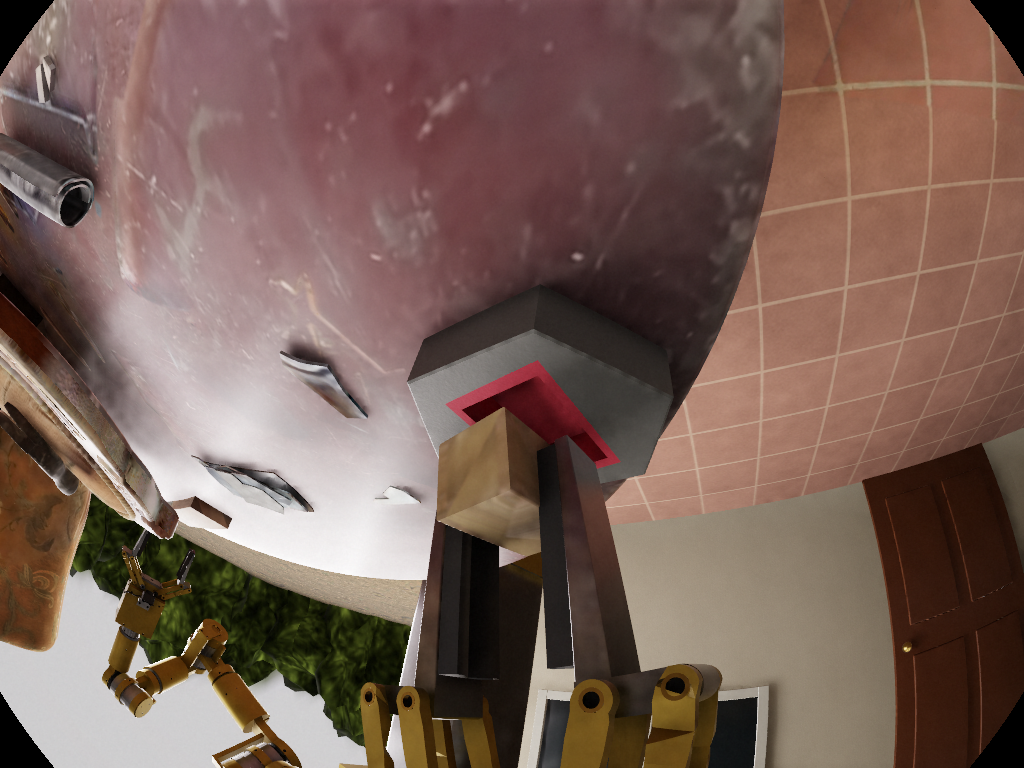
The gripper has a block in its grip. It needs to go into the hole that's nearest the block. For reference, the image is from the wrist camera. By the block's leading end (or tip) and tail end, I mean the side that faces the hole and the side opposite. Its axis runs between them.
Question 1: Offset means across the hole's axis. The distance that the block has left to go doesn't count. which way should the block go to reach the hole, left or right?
right
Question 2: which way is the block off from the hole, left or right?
left
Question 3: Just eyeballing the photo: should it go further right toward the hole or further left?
It should go further right.
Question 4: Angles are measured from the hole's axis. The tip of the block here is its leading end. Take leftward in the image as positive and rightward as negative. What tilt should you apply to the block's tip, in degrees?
-11°
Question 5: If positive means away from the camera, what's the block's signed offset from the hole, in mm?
-3.5 mm
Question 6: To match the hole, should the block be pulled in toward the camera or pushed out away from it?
Pushed out
